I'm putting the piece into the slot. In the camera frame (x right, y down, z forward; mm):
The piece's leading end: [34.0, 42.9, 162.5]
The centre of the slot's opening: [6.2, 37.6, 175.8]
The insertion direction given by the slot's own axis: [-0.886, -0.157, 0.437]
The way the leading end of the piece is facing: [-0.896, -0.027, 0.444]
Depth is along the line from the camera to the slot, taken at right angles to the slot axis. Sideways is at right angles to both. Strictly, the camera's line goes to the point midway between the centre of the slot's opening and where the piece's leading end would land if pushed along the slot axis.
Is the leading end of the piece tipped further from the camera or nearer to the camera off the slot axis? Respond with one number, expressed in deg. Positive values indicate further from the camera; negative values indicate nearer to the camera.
+2
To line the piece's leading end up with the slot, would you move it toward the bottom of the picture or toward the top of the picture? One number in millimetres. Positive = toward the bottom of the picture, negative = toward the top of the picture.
-0.3
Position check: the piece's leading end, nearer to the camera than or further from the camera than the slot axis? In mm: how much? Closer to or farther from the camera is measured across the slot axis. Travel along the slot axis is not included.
Further, 0.5 mm
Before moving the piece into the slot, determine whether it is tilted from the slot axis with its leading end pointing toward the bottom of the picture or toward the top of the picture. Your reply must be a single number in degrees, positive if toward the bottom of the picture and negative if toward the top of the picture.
+7
